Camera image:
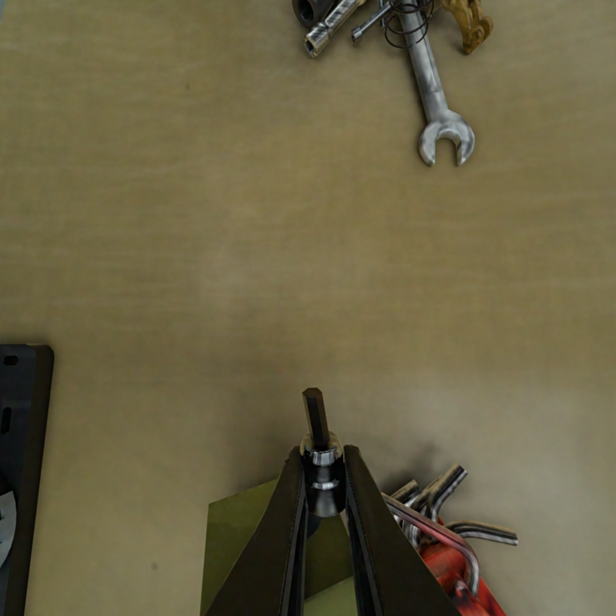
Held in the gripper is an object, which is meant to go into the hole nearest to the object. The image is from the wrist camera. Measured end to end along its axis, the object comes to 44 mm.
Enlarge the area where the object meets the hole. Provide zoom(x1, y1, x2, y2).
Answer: zoom(180, 356, 440, 616)
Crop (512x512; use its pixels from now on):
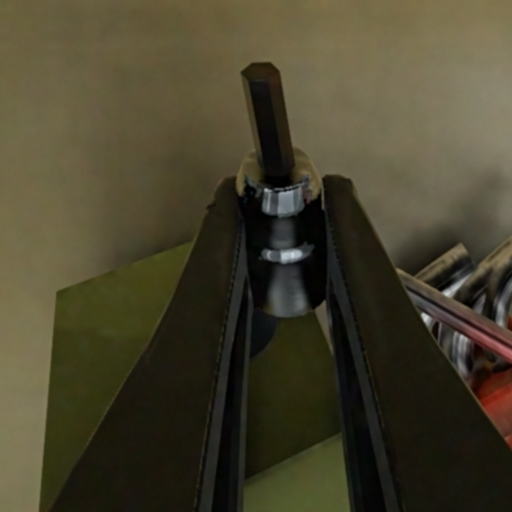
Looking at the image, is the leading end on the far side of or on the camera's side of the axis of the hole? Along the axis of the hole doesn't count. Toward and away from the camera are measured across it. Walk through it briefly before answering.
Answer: Leading end at [285, 277], hole at [234, 317]
Gap along the axis ≈ 17.8 mm
Pushed straight in, it lands at [295, 344]
Its miss has a component of 41.8 px towards the camera
Scale that way ≈ 5.65 px/mm
Offset = 41.8 / 5.65 = 7.4 mm
Answer: camera's side
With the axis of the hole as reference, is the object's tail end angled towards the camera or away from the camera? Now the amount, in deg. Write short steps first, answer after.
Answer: If it were straight, the object would be seen about 35° from end-on
It's seen about 36° from end-on
Its tail end leans 36 - 35 = 1° away from the camera, so its leading end points towards the camera
Answer: away, 1°
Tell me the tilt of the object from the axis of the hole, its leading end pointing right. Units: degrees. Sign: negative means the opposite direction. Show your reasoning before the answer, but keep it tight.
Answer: Leading end at [285, 277]
30 mm back along its center line: [270, 142]
If it were straight, that would be at [267, 144]
The difference has a component of 3.4 px right
At about 6.18 px/mm, that's 3.4 / 6.18 = 0.6 mm
Its tail end leans asin(0.6 / 30) = 1° that way, so its leading end points left
Answer: -1
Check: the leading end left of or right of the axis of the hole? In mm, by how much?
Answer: right, 10.8 mm
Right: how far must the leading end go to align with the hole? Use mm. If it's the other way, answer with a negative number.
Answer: -10.8
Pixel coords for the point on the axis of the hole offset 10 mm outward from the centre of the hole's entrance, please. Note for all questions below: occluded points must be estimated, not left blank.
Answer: [227, 282]
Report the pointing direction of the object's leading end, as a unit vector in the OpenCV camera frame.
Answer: [0.10, 0.95, 0.29]
